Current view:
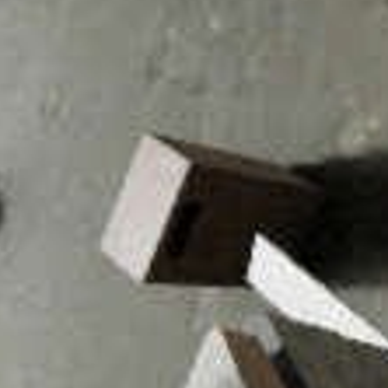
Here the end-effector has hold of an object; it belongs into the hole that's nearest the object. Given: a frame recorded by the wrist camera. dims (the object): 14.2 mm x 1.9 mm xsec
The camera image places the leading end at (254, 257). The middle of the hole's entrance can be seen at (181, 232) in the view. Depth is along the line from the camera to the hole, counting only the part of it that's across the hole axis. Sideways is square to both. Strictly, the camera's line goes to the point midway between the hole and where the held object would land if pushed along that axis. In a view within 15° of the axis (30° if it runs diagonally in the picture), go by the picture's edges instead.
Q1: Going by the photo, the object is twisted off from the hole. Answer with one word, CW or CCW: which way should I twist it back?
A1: CW
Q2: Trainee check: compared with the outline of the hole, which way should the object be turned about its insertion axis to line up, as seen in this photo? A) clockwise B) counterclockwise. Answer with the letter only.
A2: A
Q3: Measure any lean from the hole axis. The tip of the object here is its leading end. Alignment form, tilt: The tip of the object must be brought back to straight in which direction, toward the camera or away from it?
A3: The tip must be brought back 6° toward the camera.
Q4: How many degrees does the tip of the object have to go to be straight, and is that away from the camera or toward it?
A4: 6°, toward the camera
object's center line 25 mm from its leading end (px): (312, 306)
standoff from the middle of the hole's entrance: 27.9 mm
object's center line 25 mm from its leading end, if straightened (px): (321, 304)
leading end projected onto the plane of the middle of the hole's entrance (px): (191, 211)
